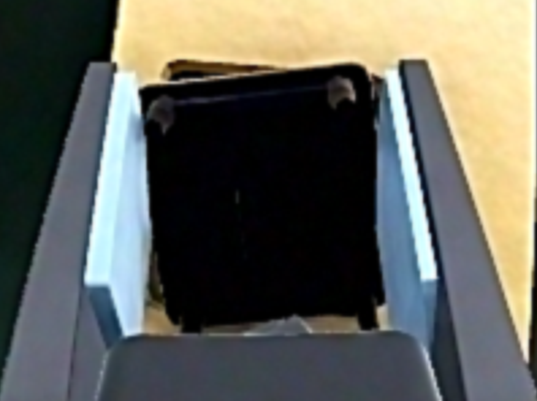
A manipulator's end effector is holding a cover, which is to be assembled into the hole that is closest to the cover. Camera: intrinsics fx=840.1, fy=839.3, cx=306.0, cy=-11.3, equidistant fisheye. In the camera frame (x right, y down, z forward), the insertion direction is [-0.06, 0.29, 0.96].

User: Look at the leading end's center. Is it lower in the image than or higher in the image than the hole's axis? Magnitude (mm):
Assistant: lower, 1.8 mm
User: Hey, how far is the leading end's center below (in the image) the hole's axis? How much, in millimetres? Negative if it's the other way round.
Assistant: +1.8
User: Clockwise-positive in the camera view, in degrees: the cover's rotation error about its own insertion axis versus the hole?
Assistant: -10.8°
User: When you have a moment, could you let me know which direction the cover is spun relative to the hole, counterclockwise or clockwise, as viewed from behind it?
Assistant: Counterclockwise
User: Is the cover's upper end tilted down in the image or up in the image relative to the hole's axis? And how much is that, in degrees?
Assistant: down, 20.7°
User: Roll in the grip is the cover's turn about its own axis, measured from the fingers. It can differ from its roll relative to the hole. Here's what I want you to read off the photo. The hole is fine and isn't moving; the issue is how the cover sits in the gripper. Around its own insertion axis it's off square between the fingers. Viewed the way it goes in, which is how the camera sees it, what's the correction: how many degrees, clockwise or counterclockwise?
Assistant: 5.7 degrees clockwise
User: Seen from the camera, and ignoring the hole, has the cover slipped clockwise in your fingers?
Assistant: No
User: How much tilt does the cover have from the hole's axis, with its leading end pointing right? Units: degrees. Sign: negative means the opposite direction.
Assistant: +0.9
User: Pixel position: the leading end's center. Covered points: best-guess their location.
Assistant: (264, 199)
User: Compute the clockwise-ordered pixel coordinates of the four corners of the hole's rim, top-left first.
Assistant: (161, 56), (388, 74), (374, 325), (139, 308)
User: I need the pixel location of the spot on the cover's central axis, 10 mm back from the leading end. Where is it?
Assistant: (264, 218)
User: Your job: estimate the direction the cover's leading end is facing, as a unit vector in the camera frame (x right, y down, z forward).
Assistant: [-0.04, -0.07, 1.00]
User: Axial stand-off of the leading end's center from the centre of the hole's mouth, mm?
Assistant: Unclear from nearly end-on: about 0 to 15 mm. A look from the side would settle it.
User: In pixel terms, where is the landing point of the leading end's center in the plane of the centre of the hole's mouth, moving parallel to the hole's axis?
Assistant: (263, 201)
